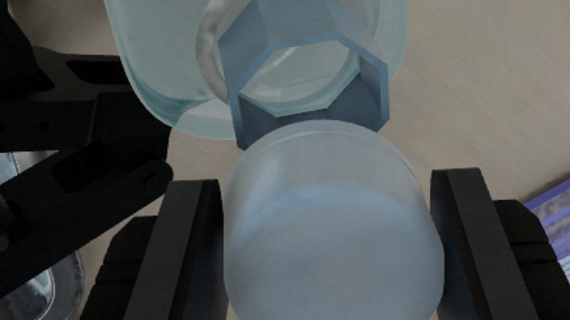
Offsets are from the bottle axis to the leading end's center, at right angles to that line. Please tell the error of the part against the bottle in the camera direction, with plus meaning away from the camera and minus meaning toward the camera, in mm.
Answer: +13.3 mm

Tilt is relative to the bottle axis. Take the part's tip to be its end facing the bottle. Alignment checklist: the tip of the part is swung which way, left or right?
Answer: right

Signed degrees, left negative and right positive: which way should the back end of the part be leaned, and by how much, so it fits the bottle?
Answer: +9°

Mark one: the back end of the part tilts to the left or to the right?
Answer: left

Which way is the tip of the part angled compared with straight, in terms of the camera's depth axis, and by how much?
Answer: Away from the camera, 10°

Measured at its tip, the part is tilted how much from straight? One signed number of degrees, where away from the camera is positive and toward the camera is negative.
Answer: +10°

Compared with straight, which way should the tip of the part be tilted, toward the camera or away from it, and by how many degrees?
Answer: Toward the camera, 10°
